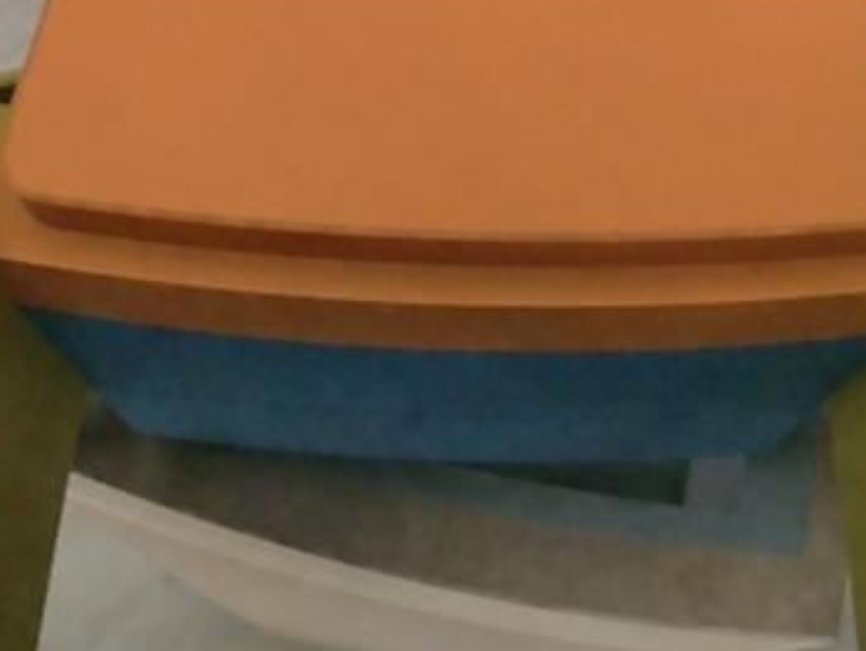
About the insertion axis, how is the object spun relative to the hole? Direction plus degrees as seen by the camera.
CCW 11.8°

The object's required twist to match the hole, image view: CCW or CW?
CW

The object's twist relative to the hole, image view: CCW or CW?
CCW

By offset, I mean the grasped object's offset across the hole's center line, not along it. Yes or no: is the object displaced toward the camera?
Yes
